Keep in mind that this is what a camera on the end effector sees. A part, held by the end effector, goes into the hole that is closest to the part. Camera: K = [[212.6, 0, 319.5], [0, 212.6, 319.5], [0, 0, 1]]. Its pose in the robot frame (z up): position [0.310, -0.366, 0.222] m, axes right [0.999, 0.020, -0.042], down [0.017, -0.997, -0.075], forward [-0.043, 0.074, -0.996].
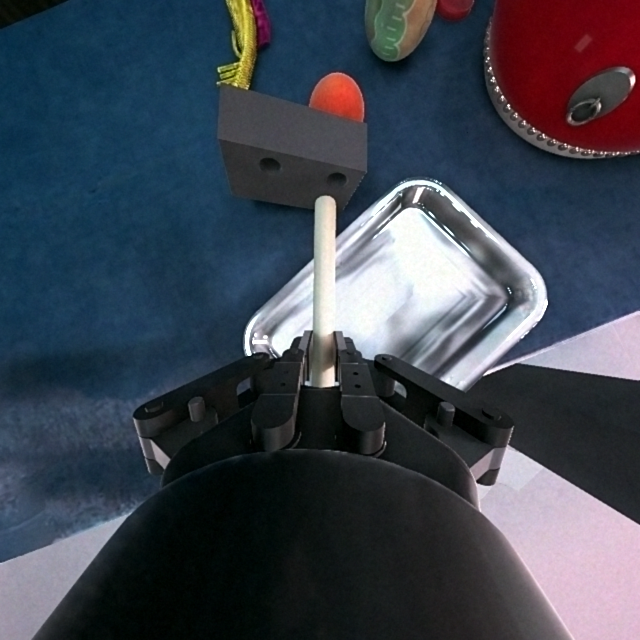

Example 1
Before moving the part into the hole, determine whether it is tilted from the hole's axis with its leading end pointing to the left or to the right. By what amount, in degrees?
0°
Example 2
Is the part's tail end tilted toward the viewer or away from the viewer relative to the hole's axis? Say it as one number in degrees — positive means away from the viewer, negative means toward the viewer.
-1
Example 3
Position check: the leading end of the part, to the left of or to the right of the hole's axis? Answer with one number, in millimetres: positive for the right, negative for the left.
-9
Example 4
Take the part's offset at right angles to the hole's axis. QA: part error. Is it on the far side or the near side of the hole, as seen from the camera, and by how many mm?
Near side, 8 mm
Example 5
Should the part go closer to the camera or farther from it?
Farther
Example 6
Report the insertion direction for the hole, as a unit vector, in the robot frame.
[0.00, 1.00, 0.00]
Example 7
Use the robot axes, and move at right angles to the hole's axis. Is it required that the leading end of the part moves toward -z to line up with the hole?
yes
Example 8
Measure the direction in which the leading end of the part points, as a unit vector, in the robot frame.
[0.00, 1.00, -0.02]
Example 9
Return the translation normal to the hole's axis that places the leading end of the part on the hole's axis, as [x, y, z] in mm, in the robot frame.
[8.9, 0.0, -7.8]
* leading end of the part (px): [325, 200]
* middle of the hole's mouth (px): [336, 180]
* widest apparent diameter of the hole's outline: 21 px
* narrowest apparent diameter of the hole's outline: 15 px
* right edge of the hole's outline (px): [346, 180]
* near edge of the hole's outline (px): [336, 172]
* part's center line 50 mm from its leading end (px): [324, 260]
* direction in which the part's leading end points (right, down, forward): [0.02, -0.99, 0.10]
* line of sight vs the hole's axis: 52°
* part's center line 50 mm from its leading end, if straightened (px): [324, 260]
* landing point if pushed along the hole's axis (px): [325, 173]
